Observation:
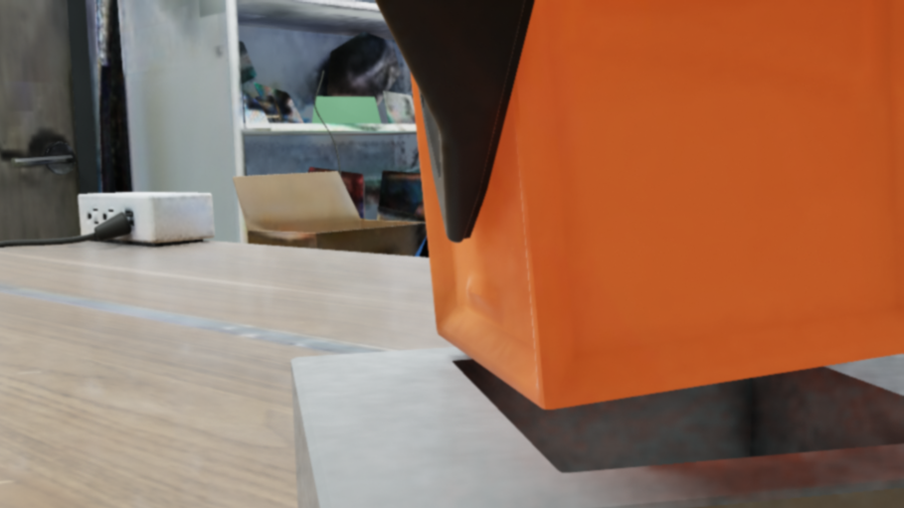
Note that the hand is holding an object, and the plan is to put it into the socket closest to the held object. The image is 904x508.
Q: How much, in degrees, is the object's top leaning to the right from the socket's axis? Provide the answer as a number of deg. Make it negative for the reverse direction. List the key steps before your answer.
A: Lower end at (653, 340)
30 mm back along its center line: (639, 136)
If it were straight, that would be at (656, 134)
The difference has a component of 16.6 px to the left
At about 7.24 px/mm, that's 16.6 / 7.24 = 2.3 mm
Its top leans asin(2.3 / 30) = 4° that way, so its lower end points to the right
Answer: -4

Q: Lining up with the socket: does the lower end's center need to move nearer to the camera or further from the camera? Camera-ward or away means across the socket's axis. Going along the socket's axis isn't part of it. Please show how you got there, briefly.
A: Lower end at (653, 340), socket at (680, 391)
Gap along the axis ≈ 6.4 mm
Pushed straight in, it lands at (652, 382)
Its miss has a component of 7.8 px further from the camera
Scale that way ≈ 1.76 px/mm
Offset = 7.8 / 1.76 = 4.4 mm
Answer: nearer

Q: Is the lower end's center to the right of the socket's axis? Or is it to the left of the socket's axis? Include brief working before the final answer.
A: Lower end at (653, 340), socket at (680, 391)
Gap along the axis ≈ 6.4 mm
Pushed straight in, it lands at (652, 382)
Its miss has a component of 27.9 px to the left
Scale that way ≈ 7.14 px/mm
Offset = 27.9 / 7.14 = 3.9 mm
Answer: left

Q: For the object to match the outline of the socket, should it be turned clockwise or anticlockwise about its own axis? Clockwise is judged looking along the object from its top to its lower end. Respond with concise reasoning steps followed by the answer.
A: Across its lower end, its midline runs from (478, 365) to (816, 315)
Matched to the socket, that would run from (477, 364) to (819, 316)
So it's rolled about 2° anticlockwise
Answer: clockwise
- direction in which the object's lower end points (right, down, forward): [0.11, 0.99, 0.14]
